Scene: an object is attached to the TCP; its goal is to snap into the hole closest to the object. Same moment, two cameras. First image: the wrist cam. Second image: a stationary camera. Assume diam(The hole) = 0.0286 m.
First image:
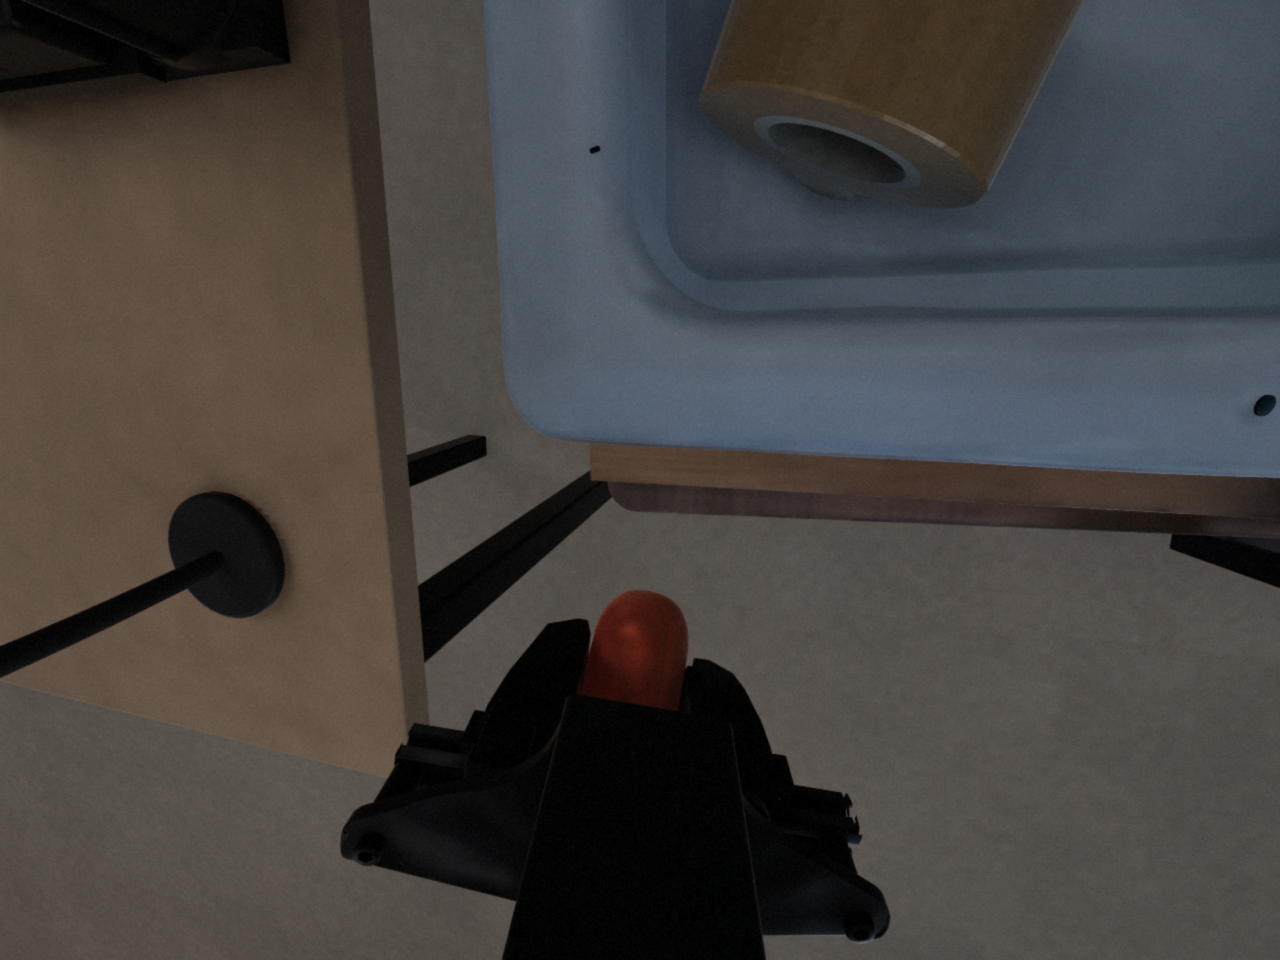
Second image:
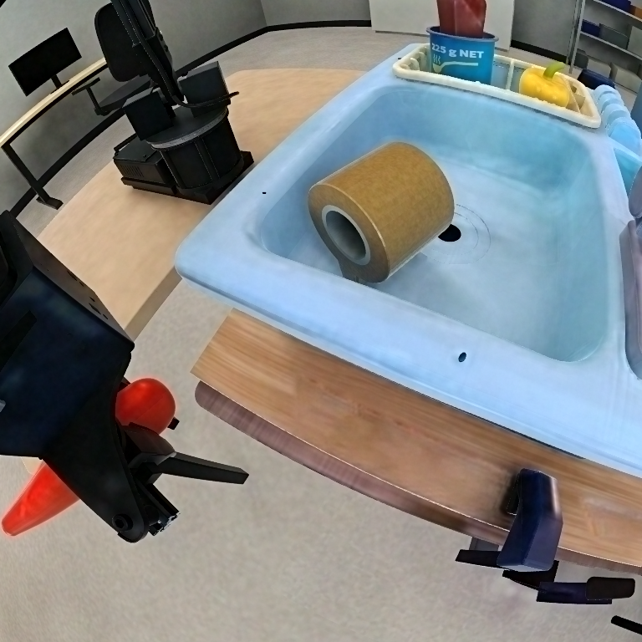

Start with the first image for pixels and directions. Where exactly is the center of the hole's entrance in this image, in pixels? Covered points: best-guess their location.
(835, 154)

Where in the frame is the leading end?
(650, 591)

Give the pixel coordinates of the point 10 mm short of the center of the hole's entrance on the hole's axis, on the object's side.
(813, 206)

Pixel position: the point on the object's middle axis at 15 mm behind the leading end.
(640, 644)

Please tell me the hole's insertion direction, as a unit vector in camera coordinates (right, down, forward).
[0.33, -0.88, -0.33]

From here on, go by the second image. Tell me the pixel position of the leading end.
(167, 390)

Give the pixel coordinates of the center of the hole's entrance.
(345, 235)

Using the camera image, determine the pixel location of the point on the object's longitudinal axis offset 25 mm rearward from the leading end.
(129, 422)

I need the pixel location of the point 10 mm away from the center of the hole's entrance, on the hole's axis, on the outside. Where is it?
(329, 246)

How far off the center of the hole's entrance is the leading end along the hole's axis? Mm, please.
112.9 mm

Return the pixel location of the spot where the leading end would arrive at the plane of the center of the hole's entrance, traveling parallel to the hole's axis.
(344, 250)

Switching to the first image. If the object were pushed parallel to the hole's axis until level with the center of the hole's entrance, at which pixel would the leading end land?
(825, 167)

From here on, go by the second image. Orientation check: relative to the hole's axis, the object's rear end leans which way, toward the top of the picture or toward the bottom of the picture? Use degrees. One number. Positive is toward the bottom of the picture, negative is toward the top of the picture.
-1

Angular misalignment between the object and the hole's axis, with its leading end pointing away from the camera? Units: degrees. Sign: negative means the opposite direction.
25

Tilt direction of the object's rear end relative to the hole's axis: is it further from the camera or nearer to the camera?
nearer

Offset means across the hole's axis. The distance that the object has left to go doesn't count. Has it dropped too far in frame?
Yes

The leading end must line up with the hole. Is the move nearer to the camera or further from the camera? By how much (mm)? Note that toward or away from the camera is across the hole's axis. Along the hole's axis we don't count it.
10.9 mm nearer

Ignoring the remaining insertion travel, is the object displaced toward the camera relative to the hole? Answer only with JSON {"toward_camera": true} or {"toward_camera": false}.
{"toward_camera": false}
